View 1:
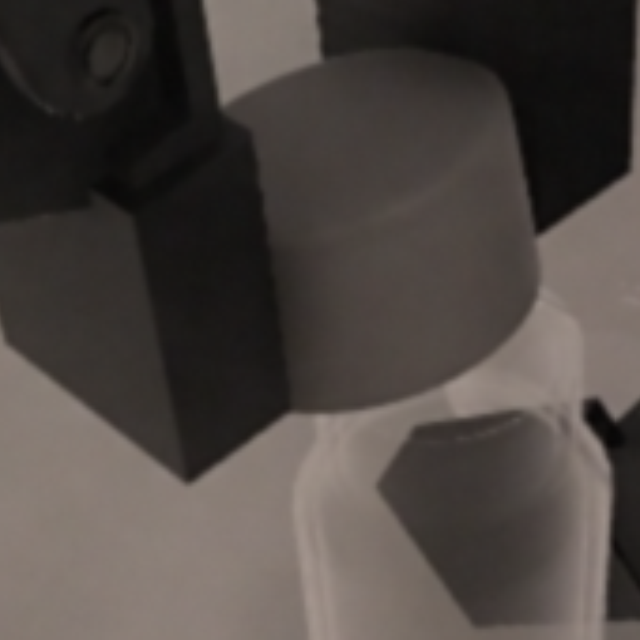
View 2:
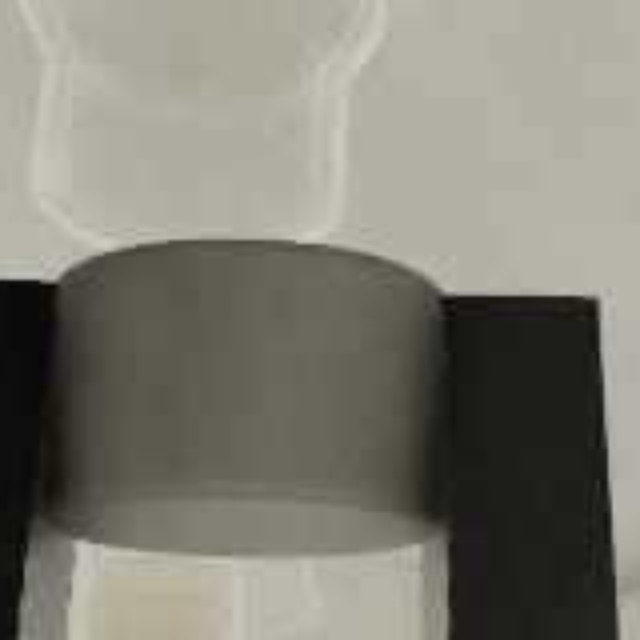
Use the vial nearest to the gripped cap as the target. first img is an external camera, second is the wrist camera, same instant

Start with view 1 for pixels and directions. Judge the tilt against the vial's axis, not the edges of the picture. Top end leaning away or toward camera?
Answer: away
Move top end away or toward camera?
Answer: toward
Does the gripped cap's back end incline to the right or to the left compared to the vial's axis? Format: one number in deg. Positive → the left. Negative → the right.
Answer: +8
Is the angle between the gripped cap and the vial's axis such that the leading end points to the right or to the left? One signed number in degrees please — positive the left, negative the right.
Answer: -8
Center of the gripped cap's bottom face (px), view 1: (370, 314)
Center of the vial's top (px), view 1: (442, 339)
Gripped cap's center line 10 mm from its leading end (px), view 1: (334, 169)
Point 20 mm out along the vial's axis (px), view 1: (429, 61)
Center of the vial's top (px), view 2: (187, 217)
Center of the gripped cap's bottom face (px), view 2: (251, 292)
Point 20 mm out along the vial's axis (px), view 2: (159, 598)
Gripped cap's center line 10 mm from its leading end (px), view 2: (241, 487)
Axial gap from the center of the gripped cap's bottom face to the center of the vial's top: 3.0 mm
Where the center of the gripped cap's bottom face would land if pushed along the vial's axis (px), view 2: (253, 242)
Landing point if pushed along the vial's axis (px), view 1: (373, 350)
